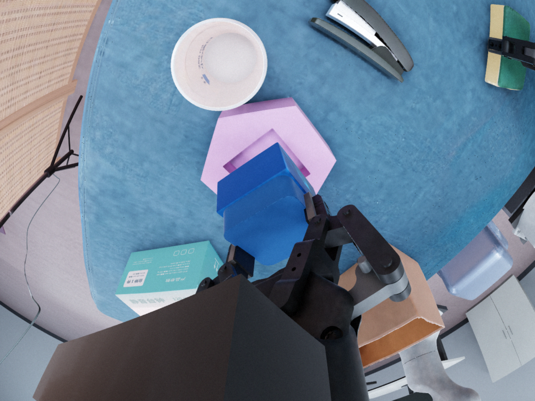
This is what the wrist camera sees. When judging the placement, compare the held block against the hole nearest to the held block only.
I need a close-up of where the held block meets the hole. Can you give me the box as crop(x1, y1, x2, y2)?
crop(170, 60, 400, 290)
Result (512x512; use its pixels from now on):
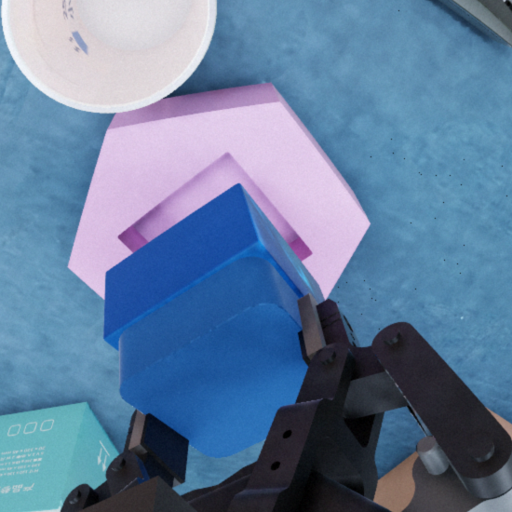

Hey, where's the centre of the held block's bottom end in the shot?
(216,279)

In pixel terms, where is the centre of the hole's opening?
(216,244)

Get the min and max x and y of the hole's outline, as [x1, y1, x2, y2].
[116, 151, 313, 323]

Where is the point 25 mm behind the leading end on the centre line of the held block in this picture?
(225,320)

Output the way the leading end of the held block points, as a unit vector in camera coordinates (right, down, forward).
[-0.13, -0.67, 0.73]

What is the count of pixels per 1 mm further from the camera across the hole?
1.7

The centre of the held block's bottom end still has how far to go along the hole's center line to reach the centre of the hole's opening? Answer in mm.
49.8 mm

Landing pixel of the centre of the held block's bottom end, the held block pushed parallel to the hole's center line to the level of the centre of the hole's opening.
(215,223)

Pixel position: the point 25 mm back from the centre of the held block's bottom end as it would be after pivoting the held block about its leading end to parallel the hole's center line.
(217,315)

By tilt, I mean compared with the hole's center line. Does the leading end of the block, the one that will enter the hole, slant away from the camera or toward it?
toward

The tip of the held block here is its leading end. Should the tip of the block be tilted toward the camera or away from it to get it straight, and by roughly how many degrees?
Away from the camera, 6°

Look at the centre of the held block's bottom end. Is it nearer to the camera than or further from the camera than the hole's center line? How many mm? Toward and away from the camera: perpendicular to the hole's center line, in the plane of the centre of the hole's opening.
12.2 mm nearer

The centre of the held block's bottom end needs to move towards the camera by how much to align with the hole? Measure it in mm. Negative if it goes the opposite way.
-12.2

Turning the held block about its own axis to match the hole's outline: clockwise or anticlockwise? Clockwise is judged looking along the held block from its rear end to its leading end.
anticlockwise

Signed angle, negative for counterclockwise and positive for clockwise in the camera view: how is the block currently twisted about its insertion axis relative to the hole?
4°

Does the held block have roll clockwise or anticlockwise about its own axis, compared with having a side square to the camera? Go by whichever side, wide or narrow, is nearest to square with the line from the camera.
anticlockwise

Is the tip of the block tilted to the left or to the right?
The tip is tilted to the left.
